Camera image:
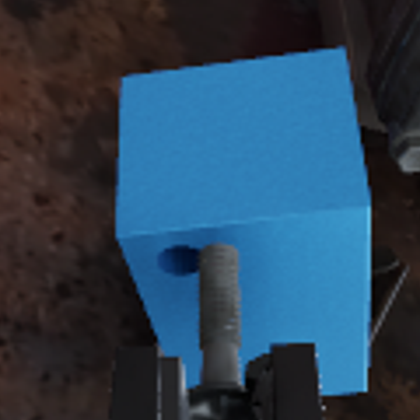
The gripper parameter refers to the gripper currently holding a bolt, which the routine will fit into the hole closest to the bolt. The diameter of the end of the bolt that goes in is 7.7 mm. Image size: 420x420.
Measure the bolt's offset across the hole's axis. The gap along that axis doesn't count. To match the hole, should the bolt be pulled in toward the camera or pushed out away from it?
Pushed out
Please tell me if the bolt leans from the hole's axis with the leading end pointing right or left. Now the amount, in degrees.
1° right
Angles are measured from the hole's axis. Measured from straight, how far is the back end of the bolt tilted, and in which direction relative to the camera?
3°, away from the camera
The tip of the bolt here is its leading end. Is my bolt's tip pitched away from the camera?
No.
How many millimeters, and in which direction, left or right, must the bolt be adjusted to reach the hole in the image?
7.1 mm, left
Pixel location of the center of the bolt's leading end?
(218, 254)
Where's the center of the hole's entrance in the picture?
(181, 261)
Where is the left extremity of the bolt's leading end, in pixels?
(197, 254)
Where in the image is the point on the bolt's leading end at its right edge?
(239, 254)
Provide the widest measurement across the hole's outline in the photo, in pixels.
50
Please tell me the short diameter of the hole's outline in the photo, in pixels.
30
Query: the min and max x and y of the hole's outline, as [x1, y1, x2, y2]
[156, 245, 206, 275]
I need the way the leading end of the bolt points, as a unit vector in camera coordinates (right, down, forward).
[-0.02, -0.88, 0.47]
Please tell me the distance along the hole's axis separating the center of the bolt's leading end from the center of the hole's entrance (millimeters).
1.8
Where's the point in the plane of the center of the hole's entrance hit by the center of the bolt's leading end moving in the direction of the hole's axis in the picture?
(218, 247)
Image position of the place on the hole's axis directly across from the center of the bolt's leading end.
(181, 268)
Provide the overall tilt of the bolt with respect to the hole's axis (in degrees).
4
